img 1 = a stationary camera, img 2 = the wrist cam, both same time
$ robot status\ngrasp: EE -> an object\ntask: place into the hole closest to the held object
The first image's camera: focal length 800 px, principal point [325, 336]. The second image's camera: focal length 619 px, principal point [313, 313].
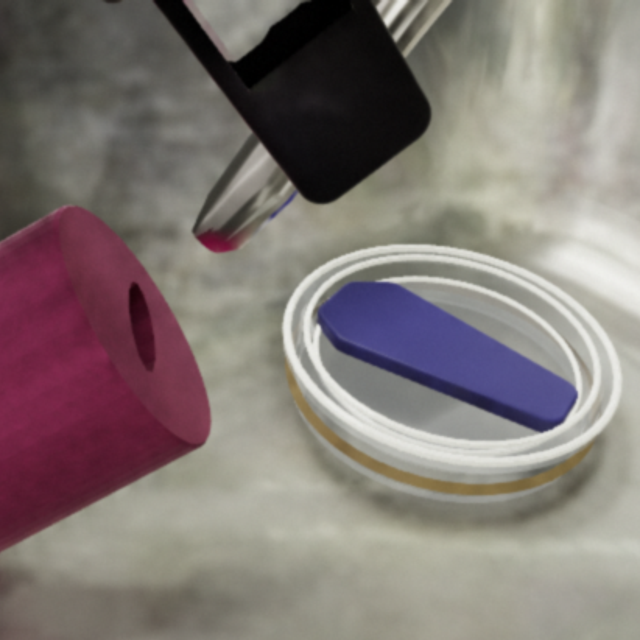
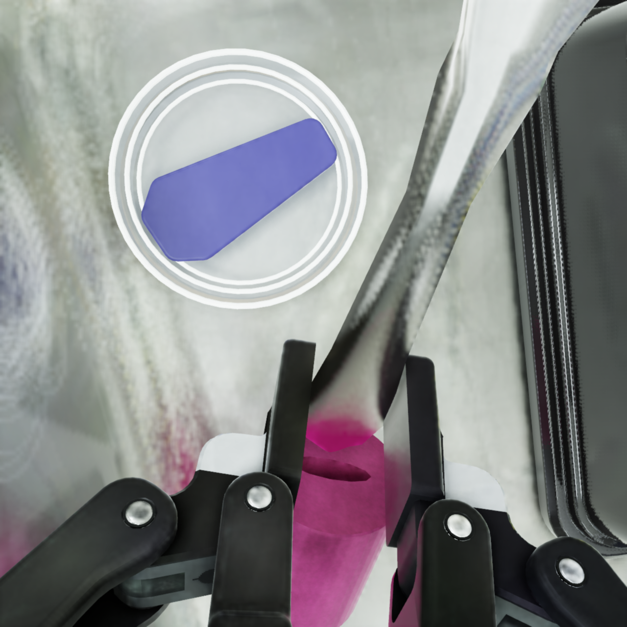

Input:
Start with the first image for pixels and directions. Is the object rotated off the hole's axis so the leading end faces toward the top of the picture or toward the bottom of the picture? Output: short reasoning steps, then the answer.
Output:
Leading end at [206, 240]
30 mm back along its center line: [327, 98]
If it were straight, that would be at [368, 151]
The difference has a component of 63.5 px toward the top of the picture
At about 6.52 px/mm, that's 63.5 / 6.52 = 9.7 mm
Its rear end leans asin(9.7 / 30) = 19° that way, so its leading end points toward the bottom of the picture
Answer: Down
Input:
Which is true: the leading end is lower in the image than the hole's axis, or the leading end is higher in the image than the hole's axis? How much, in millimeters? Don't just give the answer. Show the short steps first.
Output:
Leading end at [206, 240], hole at [141, 324]
Gap along the axis ≈ 16.3 mm
Pushed straight in, it lands at [121, 288]
Its miss has a component of 41.8 px toward the top of the picture
Scale that way ≈ 6.08 px/mm
Offset = 41.8 / 6.08 = 6.9 mm
Answer: Higher, 6.9 mm
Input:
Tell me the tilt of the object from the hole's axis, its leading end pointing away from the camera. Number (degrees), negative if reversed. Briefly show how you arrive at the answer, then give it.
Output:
If it were straight, the object would be seen about 81° from end-on
It's seen about 72° from end-on
Its rear end leans 81 - 72 = 9° nearer to the camera, so its leading end points further from the camera
Answer: 9
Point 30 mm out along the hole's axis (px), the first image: [299, 238]
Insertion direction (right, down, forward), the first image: [-0.88, 0.47, 0.09]
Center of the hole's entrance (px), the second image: [330, 468]
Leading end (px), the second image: [330, 441]
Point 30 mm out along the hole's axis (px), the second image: [356, 392]
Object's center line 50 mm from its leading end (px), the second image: [373, 344]
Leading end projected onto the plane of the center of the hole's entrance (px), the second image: [316, 481]
